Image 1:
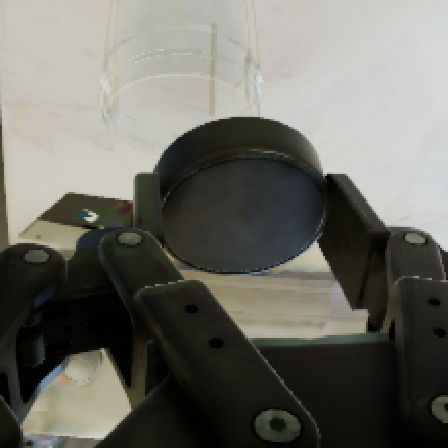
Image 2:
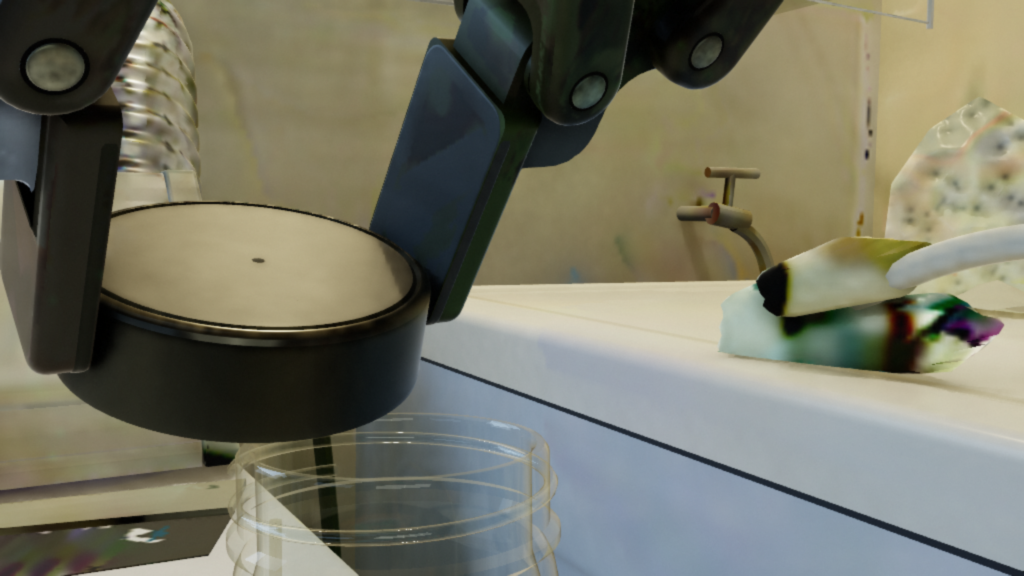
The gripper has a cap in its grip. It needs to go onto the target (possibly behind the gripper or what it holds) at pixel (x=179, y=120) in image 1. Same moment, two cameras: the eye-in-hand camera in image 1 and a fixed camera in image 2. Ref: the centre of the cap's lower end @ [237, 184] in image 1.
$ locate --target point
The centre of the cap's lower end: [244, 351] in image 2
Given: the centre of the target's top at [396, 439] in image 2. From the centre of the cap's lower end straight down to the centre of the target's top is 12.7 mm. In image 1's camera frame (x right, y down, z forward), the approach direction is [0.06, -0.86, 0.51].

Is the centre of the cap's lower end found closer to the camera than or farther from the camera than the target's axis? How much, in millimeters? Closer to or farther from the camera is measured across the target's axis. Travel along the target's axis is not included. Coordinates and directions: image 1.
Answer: 14.3 mm farther

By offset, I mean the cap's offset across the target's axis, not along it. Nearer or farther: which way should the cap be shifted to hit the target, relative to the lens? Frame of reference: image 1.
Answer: Nearer

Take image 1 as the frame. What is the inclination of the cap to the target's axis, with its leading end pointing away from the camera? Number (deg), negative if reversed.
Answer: 19

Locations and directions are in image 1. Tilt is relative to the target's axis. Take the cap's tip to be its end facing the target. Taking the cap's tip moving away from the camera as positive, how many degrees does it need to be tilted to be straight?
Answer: -19°

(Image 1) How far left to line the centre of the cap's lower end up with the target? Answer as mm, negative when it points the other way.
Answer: 16.4

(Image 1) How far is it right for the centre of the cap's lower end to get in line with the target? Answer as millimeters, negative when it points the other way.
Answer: -16.4

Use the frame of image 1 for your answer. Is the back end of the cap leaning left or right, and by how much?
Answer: Right, 5°
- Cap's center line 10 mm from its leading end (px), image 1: [241, 209]
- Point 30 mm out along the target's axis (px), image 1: [176, 218]
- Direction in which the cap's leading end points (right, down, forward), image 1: [0.01, -0.65, 0.76]
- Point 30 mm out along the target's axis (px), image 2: [397, 232]
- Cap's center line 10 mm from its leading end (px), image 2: [249, 287]
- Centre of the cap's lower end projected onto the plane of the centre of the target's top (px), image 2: [244, 438]
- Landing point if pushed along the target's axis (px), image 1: [236, 147]

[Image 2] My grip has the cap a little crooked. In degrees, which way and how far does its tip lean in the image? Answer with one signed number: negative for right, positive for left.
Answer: 6°

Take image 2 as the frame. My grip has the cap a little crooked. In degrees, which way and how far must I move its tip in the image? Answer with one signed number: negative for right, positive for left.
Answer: -6°
